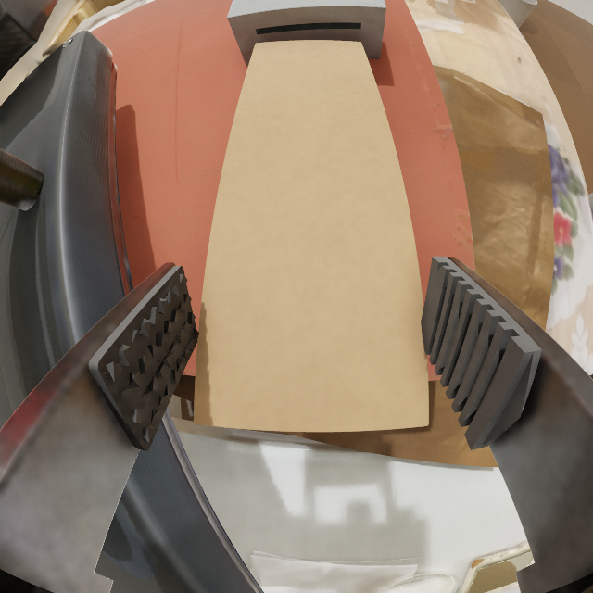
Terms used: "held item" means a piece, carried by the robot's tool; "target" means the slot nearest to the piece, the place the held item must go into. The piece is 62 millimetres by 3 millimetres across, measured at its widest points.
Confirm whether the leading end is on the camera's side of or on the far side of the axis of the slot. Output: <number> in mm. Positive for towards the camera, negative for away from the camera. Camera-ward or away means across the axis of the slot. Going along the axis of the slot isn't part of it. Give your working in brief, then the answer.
Leading end at (308,42), slot at (308,26)
Gap along the axis ≈ 14.1 mm
Pushed straight in, it lands at (308,29)
Its miss has a component of 3.4 px away from the camera
Scale that way ≈ 1.18 px/mm
Offset = 3.4 / 1.18 = 2.9 mm
So: -2.9

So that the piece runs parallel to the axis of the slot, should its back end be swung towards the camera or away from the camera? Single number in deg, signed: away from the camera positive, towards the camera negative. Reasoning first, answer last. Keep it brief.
Leading end at (308,42)
50 mm back along its center line: (309,80)
If it were straight, that would be at (308,98)
The difference has a component of 16.0 px towards the camera
At about 1.32 px/mm, that's 16.0 / 1.32 = 12.1 mm
Its back end leans asin(12.1 / 50) = 14° that way, so its leading end points away from the camera
So: 14

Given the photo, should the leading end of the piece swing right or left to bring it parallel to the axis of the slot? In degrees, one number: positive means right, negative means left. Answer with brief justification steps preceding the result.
Leading end at (308,42)
50 mm back along its center line: (309,80)
If it were straight, that would be at (308,98)
The difference has a component of 1.3 px right
At about 2.08 px/mm, that's 1.3 / 2.08 = 0.6 mm
Its back end leans asin(0.6 / 50) = 1° that way, so its leading end points left
So: 1

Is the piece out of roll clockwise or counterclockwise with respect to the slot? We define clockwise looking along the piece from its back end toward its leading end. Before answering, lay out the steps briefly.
Across its leading end, its midline runs from (255,45) to (361,43)
Matched to the slot, that would run from (256,48) to (361,40)
So it's rolled about 4° clockwise
So: Clockwise

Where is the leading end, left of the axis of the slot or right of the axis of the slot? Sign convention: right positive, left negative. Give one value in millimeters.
0.2
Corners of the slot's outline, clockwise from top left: (255,29), (361,22), (361,29), (257,34)
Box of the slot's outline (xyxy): [255, 22, 361, 34]
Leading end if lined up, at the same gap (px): (308,38)
